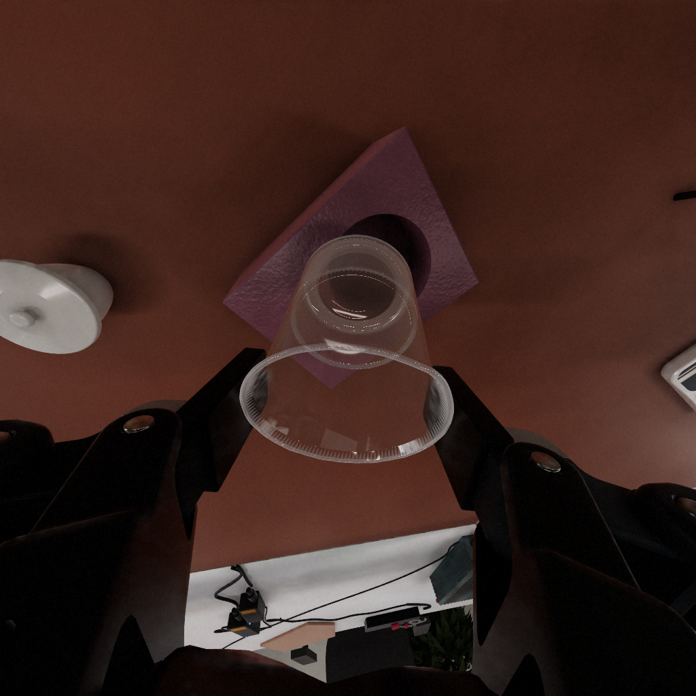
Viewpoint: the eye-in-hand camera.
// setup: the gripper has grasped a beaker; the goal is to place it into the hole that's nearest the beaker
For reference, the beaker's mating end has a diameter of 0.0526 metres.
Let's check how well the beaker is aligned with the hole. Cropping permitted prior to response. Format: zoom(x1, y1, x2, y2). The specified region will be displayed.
zoom(210, 100, 580, 470)
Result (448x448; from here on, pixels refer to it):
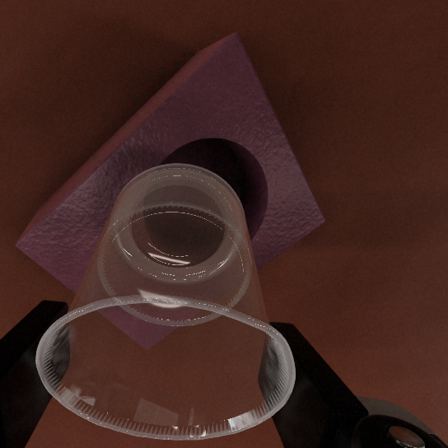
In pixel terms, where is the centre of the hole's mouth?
[206, 209]
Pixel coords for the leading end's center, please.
[177, 228]
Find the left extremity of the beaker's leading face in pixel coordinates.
[114, 224]
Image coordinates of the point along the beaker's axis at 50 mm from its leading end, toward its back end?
[169, 320]
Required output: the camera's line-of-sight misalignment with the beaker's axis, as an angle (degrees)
31 degrees
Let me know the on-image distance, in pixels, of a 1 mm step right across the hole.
2.3
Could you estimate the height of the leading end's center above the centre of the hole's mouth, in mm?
8.0 mm
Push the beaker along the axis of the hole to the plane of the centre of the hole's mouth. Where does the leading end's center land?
[174, 221]
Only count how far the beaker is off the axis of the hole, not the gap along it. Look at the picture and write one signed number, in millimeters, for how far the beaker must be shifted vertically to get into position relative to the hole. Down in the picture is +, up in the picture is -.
-4.6 mm
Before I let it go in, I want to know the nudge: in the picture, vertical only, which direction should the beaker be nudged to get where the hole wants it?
Up
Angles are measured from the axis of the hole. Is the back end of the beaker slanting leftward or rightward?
It slants leftward.
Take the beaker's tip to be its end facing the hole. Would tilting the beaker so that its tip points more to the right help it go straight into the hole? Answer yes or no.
no
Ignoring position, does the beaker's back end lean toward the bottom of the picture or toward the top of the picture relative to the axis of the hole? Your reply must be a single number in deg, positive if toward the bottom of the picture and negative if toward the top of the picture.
10
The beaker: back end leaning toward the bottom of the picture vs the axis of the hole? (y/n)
yes
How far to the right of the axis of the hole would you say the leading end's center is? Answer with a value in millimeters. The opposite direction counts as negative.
-13.8
